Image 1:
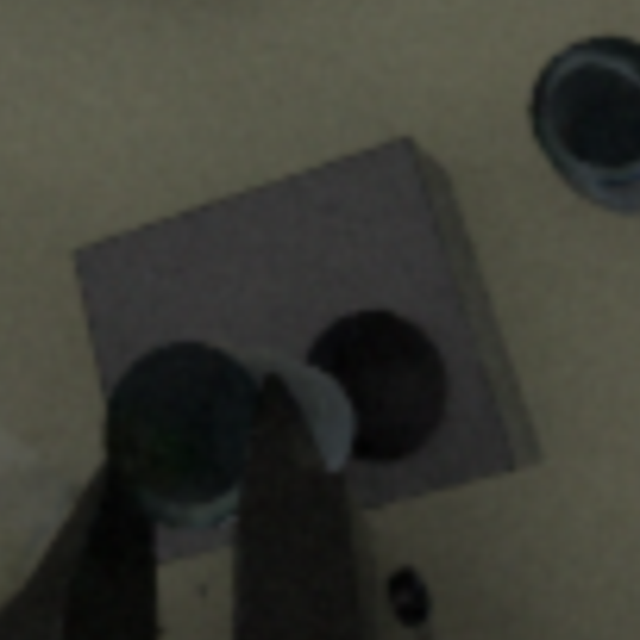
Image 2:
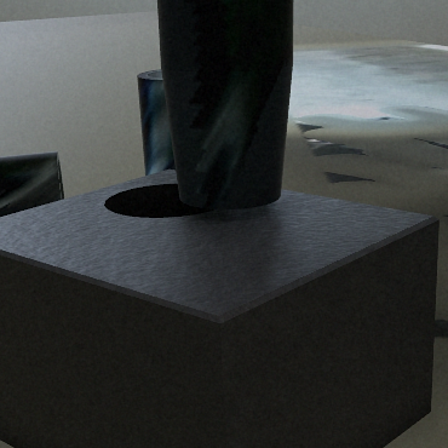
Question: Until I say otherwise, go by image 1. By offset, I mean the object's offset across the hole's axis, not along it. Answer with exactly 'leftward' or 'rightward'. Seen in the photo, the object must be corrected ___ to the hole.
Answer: rightward
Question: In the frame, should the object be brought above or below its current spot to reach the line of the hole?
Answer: Above
